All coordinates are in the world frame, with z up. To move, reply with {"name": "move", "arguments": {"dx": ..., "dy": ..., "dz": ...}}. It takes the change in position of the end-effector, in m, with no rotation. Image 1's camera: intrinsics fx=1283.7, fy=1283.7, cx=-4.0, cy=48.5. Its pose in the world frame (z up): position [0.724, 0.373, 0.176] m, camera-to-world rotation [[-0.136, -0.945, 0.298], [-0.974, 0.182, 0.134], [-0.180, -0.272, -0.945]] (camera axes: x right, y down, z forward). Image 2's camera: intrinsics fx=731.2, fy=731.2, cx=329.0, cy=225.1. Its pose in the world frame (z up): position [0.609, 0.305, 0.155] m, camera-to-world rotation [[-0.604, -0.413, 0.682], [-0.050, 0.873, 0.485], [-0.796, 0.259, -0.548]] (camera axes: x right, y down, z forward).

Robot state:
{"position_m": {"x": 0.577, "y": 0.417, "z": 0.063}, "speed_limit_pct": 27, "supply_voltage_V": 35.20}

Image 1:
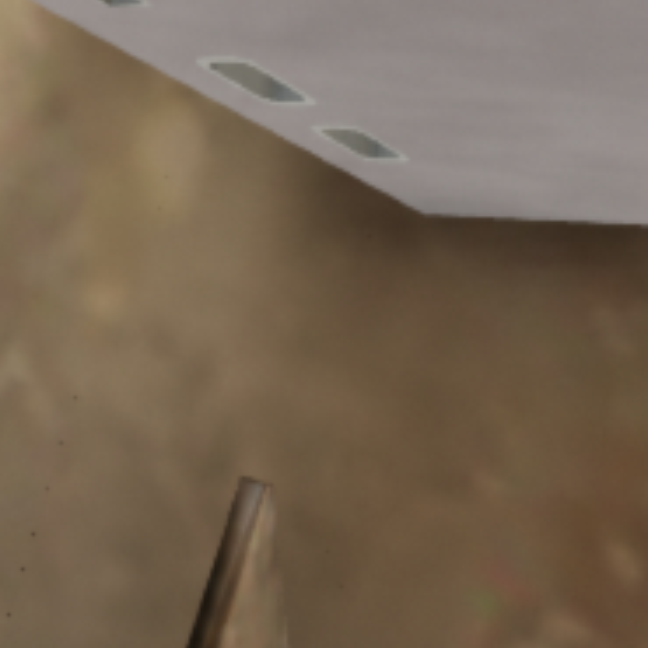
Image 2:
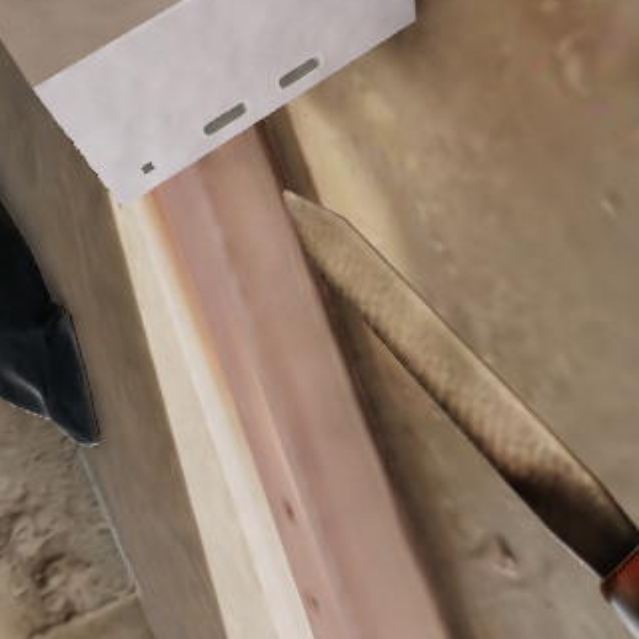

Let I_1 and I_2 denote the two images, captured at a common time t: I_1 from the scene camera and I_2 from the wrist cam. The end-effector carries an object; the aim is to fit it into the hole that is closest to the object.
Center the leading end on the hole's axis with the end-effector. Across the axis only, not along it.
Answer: {"name": "move", "arguments": {"dx": 0.001, "dy": 0.003, "dz": -0.003}}

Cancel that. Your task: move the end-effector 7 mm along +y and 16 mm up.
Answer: {"name": "move", "arguments": {"dx": 0.000, "dy": 0.007, "dz": 0.016}}
